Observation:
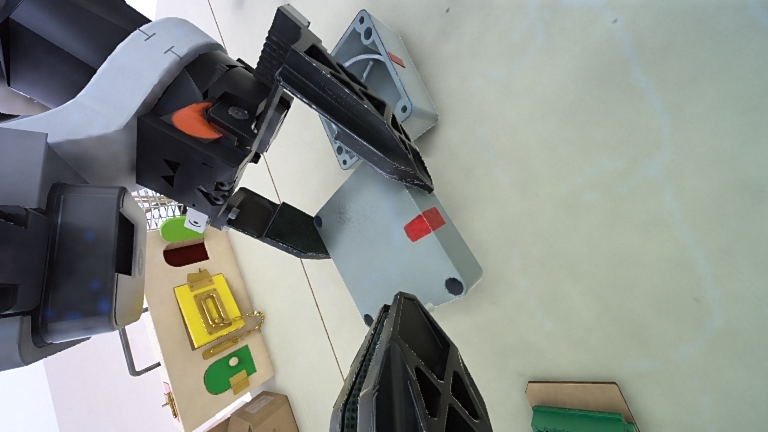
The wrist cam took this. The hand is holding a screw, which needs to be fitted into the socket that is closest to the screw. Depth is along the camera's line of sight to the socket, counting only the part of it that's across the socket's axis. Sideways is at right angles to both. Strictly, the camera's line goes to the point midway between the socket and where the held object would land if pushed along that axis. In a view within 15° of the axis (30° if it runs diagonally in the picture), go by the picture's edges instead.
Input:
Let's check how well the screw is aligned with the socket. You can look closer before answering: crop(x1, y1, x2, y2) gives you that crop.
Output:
crop(390, 230, 490, 330)
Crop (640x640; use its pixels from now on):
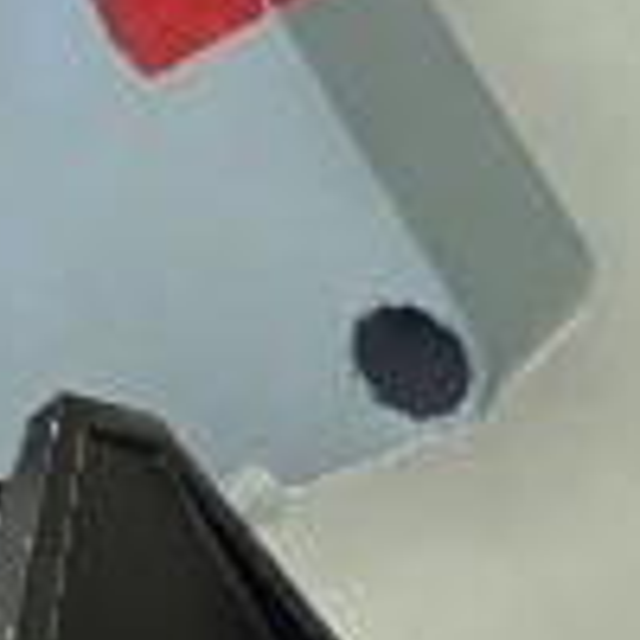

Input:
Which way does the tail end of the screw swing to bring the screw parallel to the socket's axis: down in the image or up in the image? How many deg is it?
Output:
Unclear from this view: somewhere between 15.0° up and 27.0° down. I'd look again from closer, or from another side.

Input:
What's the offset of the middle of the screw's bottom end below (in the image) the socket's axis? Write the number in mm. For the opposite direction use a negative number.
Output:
-0.5
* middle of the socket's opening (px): (409, 362)
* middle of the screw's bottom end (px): (257, 496)
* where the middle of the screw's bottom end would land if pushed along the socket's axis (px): (402, 357)
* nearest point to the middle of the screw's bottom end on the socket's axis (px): (264, 502)
